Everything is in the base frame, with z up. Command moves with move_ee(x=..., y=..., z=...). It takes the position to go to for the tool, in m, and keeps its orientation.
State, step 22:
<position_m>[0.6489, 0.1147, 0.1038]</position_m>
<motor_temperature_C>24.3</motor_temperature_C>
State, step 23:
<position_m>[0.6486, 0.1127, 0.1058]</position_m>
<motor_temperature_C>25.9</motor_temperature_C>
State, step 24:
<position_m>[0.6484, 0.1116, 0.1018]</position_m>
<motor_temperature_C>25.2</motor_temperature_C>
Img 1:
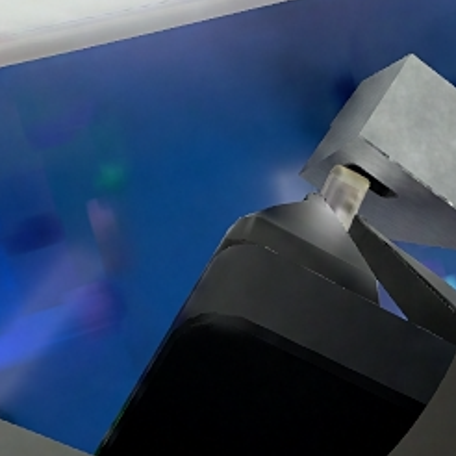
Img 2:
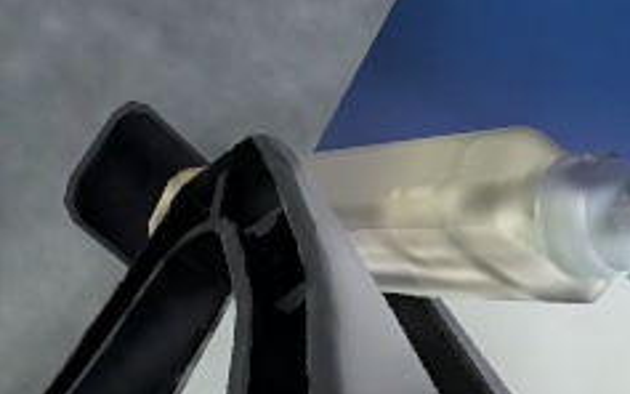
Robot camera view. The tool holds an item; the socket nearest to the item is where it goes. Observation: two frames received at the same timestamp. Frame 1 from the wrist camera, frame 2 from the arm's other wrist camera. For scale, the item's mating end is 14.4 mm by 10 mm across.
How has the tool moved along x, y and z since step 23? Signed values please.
[-0.0002, -0.0011, -0.0040]

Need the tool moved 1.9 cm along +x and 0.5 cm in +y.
move_ee(x=0.6674, y=0.1166, z=0.1018)
